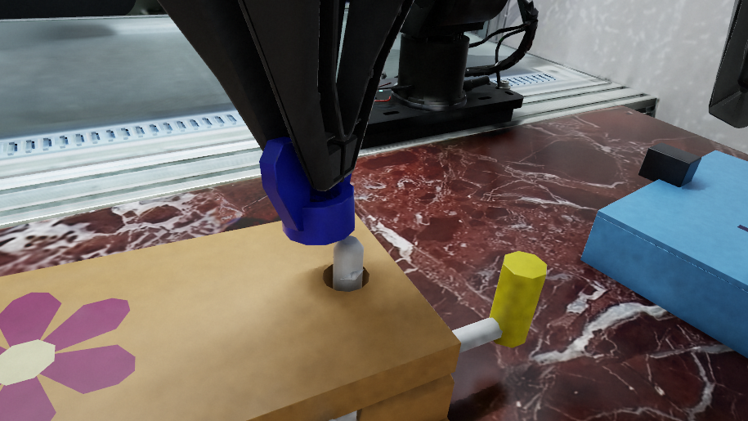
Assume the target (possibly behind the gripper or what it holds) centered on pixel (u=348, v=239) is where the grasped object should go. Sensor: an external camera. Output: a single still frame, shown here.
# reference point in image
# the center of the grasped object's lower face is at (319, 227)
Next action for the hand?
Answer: Tilt the grasped object's top 3° right and 3° closer to the camera, pivoting on its lower end. Shift the grasped object 9 mm right and 3 mm closer to the camera. Then slide it straight on.
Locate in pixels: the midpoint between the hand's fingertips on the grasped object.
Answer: (316, 175)
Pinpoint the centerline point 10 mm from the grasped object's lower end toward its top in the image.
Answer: (317, 197)
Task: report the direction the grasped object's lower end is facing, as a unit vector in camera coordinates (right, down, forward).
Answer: [-0.01, 0.86, 0.52]
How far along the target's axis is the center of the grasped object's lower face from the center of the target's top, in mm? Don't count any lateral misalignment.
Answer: 2 mm
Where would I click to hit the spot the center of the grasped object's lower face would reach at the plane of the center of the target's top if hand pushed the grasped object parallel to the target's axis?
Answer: (319, 233)
